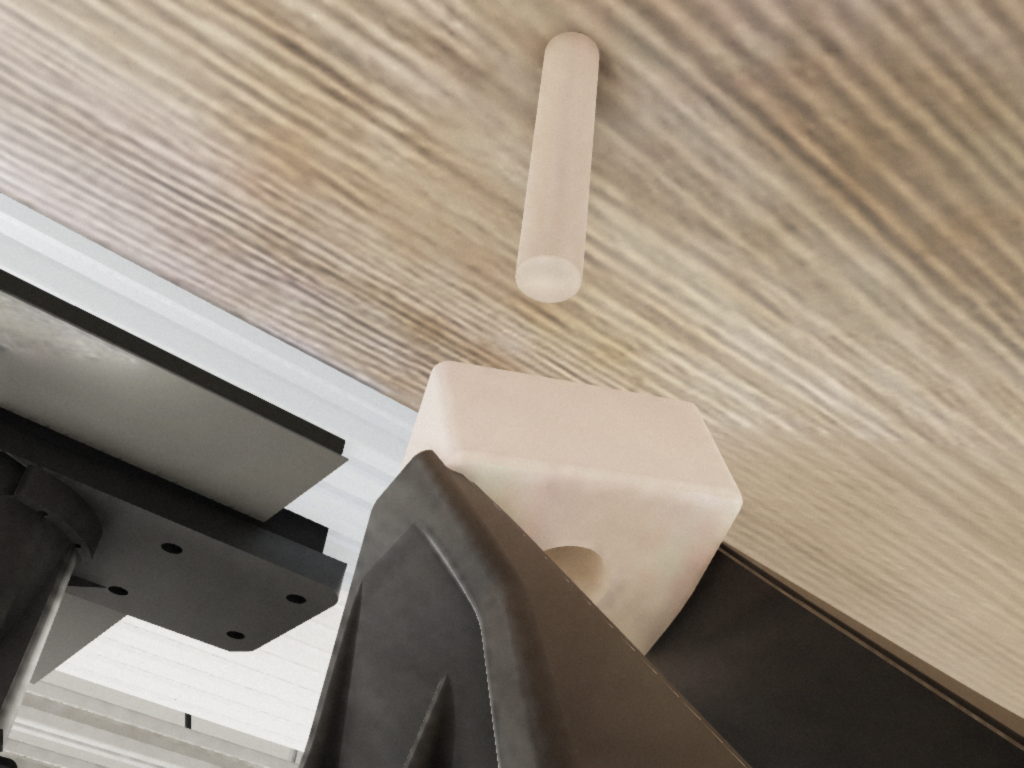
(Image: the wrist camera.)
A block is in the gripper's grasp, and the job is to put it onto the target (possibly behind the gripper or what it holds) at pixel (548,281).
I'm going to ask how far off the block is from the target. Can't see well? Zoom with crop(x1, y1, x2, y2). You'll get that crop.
crop(300, 240, 750, 690)
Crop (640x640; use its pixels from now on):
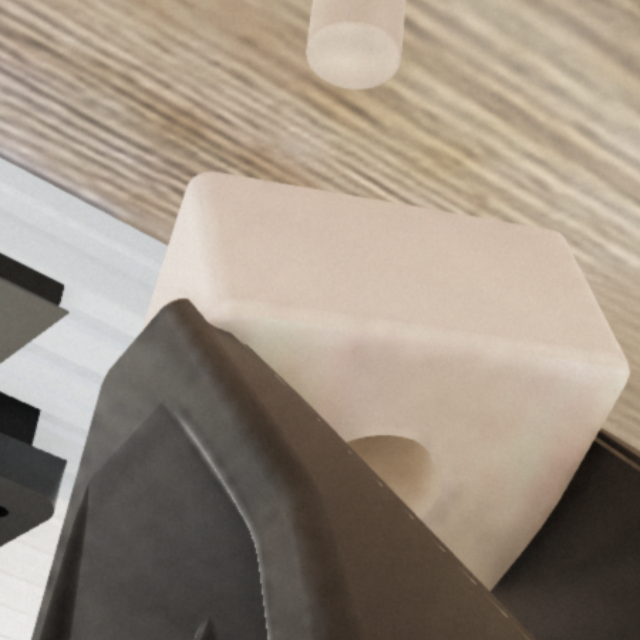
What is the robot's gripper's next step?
Swing the block's back end 14° left and 17° to the far side, pivoting on its leading end. Shift the block 0.6 mm left and 0.6 mm to the near side. Then slide it straight on.
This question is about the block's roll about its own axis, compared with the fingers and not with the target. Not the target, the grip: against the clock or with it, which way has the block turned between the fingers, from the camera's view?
against
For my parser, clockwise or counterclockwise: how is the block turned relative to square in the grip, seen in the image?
counterclockwise
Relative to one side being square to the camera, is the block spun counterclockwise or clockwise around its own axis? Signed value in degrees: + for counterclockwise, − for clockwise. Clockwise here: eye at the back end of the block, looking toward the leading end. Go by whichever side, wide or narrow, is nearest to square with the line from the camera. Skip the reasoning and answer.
-30
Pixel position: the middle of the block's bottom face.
(328, 347)
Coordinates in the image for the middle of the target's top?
(353, 58)
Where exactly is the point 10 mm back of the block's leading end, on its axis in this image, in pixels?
(353, 437)
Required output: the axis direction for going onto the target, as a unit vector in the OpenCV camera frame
[0.10, -0.79, 0.61]
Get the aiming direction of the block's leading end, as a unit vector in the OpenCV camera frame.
[-0.16, -0.58, 0.80]
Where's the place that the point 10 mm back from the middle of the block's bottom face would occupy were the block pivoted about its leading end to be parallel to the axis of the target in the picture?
(316, 460)
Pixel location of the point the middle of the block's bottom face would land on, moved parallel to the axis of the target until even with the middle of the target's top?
(358, 63)
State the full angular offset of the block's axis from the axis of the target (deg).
22°
